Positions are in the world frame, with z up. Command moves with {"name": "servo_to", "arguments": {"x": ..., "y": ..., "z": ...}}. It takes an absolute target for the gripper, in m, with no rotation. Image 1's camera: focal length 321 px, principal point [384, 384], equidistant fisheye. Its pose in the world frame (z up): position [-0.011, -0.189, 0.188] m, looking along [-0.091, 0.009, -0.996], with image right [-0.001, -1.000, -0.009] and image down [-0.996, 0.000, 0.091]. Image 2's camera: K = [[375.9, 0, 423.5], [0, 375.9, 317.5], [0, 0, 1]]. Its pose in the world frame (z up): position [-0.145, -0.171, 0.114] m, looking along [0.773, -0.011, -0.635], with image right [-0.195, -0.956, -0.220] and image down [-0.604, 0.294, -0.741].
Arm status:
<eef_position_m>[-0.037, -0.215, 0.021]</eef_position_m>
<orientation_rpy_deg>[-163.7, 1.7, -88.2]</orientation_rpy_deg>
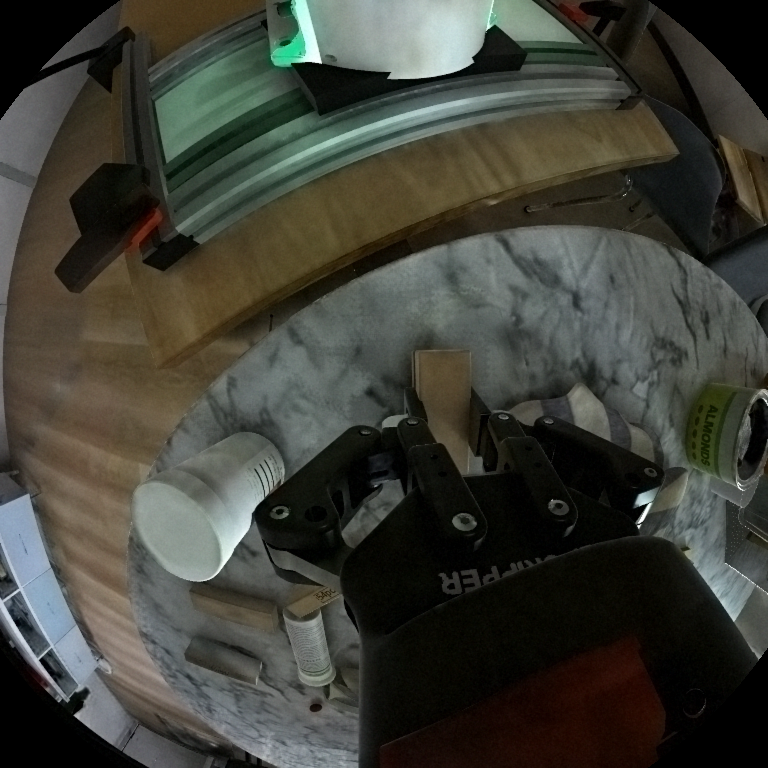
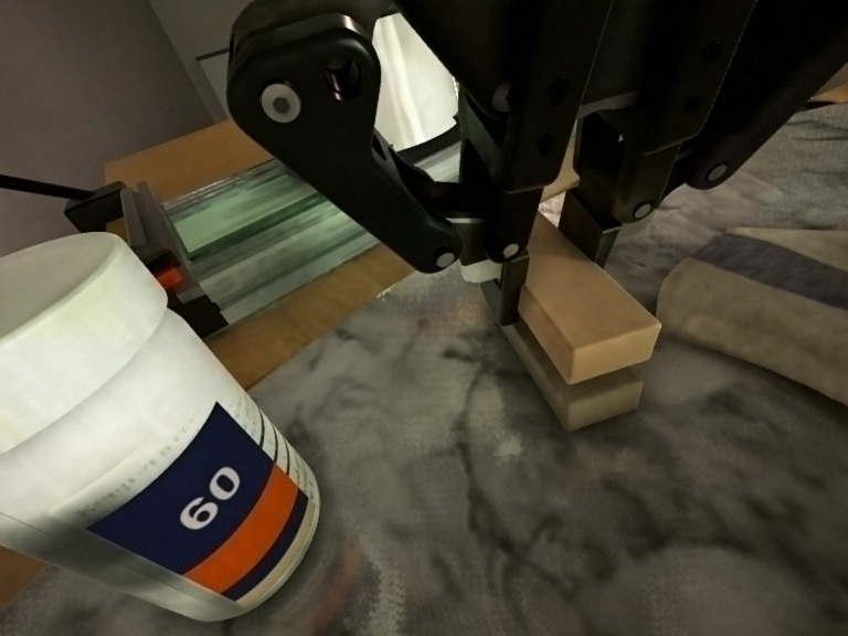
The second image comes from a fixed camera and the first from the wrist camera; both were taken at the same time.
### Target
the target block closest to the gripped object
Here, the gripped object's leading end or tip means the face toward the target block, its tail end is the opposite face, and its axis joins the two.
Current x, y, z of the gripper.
[-0.037, -0.215, 0.021]

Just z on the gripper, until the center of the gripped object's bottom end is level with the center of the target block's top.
{"name": "servo_to", "arguments": {"x": -0.037, "y": -0.215, "z": 0.009}}
